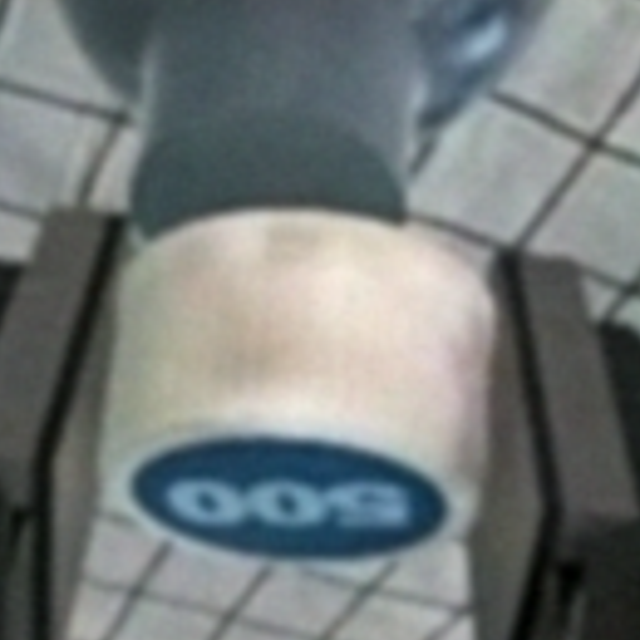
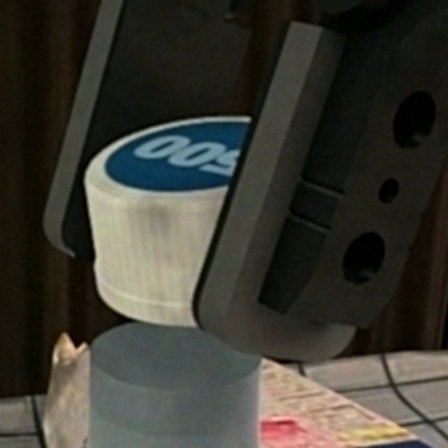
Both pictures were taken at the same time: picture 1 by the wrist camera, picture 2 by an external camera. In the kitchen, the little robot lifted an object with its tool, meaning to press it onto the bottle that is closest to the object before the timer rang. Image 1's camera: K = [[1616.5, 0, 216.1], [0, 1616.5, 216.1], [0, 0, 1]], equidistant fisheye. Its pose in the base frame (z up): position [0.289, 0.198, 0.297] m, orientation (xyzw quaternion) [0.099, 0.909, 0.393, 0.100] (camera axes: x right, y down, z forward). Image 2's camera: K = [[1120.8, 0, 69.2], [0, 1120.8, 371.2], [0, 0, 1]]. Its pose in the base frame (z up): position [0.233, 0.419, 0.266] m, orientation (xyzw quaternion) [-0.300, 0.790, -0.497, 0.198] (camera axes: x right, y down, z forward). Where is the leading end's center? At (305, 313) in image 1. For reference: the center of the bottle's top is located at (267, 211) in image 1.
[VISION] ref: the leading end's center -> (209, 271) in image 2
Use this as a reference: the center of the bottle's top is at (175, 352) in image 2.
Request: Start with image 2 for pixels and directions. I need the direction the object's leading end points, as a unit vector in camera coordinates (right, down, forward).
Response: [0.15, 0.85, 0.51]
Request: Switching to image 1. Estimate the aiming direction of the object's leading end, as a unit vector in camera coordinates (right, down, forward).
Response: [0.10, -0.84, 0.54]
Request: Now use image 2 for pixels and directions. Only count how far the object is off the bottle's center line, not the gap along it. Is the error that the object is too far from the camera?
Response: No
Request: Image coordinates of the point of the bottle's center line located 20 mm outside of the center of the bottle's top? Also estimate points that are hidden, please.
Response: (179, 219)
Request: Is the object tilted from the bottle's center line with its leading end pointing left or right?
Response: Right
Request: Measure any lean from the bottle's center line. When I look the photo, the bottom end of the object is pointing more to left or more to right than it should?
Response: right
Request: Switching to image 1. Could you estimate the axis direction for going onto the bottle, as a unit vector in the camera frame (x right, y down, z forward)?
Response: [0.10, -0.73, 0.67]
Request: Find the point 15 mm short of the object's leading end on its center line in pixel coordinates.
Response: (291, 480)
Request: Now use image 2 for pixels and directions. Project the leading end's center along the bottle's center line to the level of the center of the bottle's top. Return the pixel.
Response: (206, 358)
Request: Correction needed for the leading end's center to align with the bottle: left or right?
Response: Left
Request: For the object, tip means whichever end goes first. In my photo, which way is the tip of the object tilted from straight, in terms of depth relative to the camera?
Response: Away from the camera
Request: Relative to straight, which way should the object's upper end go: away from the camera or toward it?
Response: Its upper end should go away from the camera.
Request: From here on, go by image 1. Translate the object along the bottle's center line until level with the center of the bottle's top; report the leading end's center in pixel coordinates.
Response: (315, 197)
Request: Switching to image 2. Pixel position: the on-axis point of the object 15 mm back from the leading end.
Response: (199, 169)
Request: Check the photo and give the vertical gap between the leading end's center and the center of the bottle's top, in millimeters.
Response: 13 mm
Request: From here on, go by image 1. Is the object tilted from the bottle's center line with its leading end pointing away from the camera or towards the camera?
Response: Towards
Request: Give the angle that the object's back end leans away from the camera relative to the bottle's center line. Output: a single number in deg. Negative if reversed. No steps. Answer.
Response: 10
